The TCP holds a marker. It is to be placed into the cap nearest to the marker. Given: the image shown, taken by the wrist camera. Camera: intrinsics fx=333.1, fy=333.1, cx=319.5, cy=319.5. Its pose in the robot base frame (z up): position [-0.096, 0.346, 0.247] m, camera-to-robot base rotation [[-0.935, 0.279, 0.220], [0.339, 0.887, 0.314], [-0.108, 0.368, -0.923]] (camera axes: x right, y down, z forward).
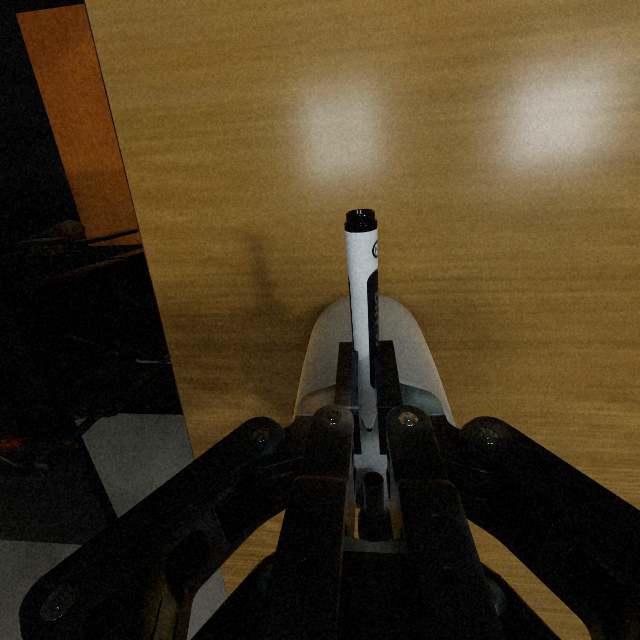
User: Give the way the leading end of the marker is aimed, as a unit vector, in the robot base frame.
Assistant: [0.25, 0.96, -0.12]
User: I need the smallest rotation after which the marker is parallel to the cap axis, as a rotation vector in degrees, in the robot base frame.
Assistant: [7, -2, 1]
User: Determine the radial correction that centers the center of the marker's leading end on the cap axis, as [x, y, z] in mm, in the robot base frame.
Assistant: [-0.4, 0.1, 0.1]
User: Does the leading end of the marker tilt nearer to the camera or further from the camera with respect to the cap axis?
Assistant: Further
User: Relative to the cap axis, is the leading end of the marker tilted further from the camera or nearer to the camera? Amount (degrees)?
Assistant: 7.3 deg further
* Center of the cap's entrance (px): (373, 479)
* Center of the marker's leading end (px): (369, 432)
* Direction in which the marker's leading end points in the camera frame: [0.10, 0.88, 0.47]
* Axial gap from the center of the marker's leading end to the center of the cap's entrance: 27.3 mm
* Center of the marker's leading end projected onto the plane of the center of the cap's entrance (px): (372, 478)
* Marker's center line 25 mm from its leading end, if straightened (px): (366, 383)
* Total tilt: 7.3 deg
